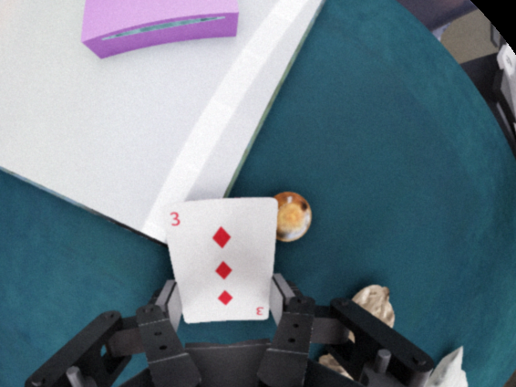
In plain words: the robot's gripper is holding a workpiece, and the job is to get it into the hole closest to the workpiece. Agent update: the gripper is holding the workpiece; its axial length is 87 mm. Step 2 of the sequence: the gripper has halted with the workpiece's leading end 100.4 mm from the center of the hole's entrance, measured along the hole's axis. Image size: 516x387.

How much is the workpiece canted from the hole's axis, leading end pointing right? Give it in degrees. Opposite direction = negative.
-1.1
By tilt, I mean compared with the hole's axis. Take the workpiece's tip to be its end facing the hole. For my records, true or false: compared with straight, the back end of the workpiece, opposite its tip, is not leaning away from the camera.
False
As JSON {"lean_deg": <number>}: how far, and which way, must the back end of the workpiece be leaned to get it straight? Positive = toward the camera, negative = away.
{"lean_deg": 18.0}
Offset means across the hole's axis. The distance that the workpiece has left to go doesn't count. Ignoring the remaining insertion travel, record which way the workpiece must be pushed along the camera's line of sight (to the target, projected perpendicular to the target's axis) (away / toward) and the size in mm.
Away, 5 mm
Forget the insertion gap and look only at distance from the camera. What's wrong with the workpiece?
Too close to the camera.
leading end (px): (218, 199)
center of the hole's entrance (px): (161, 26)
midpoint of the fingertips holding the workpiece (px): (224, 293)
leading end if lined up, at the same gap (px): (173, 203)
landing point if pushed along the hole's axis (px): (203, 18)
